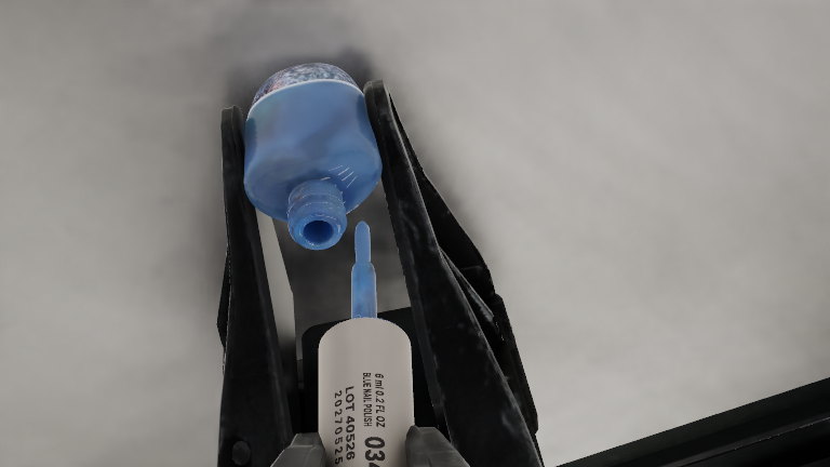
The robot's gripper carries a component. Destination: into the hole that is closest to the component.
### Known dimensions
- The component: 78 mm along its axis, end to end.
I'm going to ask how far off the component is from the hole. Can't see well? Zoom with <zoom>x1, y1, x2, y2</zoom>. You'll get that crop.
<zoom>250, 190, 430, 370</zoom>
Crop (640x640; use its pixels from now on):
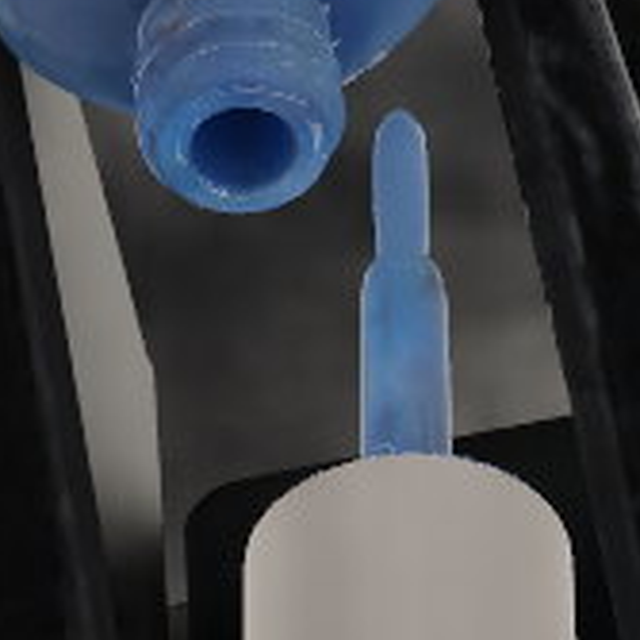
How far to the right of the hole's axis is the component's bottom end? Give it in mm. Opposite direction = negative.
9
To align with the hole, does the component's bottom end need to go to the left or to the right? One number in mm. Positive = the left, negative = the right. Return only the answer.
9
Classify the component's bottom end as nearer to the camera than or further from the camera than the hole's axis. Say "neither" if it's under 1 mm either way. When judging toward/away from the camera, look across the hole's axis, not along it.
nearer
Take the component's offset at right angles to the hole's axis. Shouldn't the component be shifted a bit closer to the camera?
No
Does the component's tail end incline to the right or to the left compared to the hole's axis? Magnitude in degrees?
left, 5°
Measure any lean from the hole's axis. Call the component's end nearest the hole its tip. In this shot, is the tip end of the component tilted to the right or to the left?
It's tilted to the right.
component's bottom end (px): [399, 118]
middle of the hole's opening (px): [243, 149]
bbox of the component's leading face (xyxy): [376, 101, 422, 136]
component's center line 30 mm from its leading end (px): [407, 500]
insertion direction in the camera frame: [-0.15, -0.66, 0.74]
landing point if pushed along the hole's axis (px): [395, 98]
